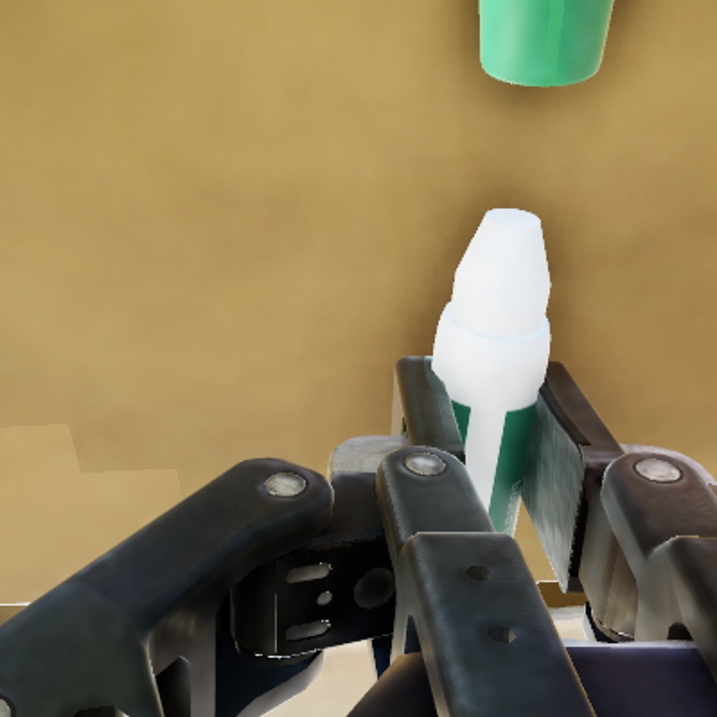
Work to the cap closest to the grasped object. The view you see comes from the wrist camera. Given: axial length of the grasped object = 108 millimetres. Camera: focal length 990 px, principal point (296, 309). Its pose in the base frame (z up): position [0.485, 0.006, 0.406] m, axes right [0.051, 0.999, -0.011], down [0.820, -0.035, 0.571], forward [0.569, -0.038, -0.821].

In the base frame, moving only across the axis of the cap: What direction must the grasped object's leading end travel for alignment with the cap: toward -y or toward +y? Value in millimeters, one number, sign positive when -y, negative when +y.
-2.5

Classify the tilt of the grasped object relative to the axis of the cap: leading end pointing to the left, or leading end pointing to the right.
right

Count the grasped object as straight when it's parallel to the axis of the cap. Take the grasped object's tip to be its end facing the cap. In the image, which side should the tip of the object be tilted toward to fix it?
Left

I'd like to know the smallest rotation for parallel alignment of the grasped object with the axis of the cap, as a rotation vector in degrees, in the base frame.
[0, 8, 6]

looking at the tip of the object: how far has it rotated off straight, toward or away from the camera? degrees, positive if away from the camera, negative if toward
+9°

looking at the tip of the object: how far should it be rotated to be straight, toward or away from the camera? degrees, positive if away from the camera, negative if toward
-9°

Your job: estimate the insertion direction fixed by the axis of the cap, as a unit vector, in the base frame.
[-1.00, 0.00, 0.00]

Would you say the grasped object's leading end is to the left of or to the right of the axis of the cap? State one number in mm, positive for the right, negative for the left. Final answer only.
-1.9

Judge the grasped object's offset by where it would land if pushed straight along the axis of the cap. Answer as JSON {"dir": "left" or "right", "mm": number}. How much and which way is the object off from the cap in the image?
{"dir": "left", "mm": 1.9}

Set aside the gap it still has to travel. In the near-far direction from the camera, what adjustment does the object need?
Move it farther from the camera.
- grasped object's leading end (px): (512, 217)
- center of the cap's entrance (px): (539, 64)
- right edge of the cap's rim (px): (594, 66)
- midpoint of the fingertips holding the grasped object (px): (472, 411)
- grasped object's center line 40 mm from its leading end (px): (475, 441)
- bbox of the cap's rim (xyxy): [486, 46, 594, 85]
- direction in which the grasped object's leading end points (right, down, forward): [0.06, -0.89, -0.45]
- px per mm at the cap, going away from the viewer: 2.6
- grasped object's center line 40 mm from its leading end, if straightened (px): (495, 421)
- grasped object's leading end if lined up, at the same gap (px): (526, 207)
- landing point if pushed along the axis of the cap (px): (525, 73)
